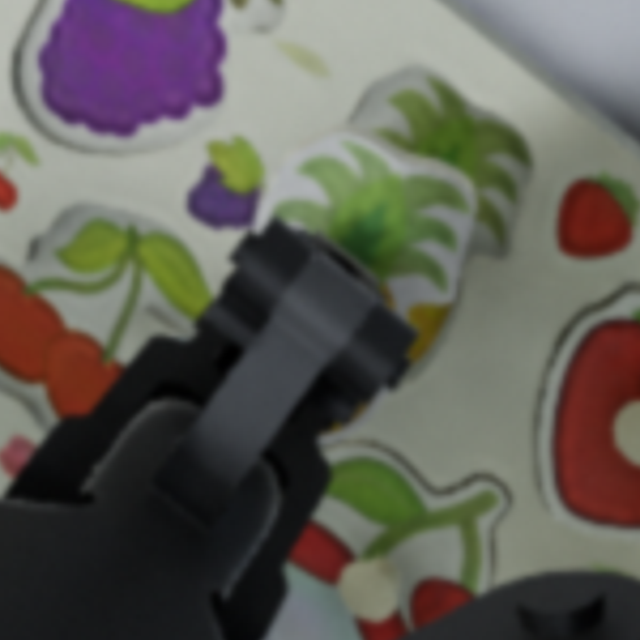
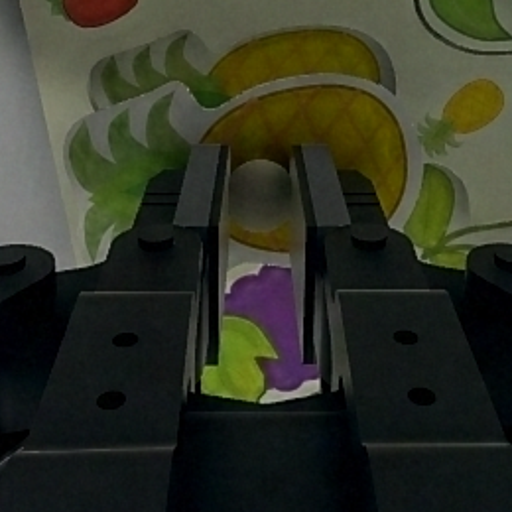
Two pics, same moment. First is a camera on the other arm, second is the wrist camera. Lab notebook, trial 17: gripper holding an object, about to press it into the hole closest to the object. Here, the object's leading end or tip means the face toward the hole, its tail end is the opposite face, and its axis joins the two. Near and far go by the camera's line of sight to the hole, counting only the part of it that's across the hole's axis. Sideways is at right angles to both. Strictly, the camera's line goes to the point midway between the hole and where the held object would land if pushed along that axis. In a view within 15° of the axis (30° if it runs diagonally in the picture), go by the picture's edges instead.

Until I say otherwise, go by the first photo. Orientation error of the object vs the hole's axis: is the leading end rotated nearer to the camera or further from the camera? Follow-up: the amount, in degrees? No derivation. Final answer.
Further, 7°

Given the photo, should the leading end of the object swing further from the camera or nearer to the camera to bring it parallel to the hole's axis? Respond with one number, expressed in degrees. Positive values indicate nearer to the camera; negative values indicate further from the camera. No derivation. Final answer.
7

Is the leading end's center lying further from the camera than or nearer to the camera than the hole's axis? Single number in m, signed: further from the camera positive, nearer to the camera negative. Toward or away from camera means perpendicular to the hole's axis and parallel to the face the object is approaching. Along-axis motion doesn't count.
-0.0008

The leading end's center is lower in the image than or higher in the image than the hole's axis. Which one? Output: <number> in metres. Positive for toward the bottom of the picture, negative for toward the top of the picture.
0.0018

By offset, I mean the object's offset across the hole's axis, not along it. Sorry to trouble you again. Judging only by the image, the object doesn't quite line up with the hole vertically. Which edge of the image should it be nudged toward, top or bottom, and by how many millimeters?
Top, 1.8 mm

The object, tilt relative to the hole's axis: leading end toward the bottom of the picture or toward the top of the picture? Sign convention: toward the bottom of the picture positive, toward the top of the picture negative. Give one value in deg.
-22

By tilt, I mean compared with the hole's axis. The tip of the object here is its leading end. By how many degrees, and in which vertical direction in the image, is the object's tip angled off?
22° up

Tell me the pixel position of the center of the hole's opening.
(393, 236)

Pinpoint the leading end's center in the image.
(333, 291)

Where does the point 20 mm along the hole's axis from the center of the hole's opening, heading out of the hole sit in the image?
(347, 268)

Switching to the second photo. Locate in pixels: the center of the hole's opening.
(247, 108)

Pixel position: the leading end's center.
(247, 171)

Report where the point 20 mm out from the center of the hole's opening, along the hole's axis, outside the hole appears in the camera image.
(248, 154)

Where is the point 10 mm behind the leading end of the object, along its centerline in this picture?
(247, 180)

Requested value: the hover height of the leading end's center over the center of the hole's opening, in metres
0.0294 m

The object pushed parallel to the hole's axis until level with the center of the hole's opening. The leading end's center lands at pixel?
(246, 101)

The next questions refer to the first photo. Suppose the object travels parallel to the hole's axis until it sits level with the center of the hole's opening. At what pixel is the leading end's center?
(401, 242)

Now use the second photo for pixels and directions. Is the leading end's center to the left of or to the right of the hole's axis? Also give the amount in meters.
Left, 0.0003 m
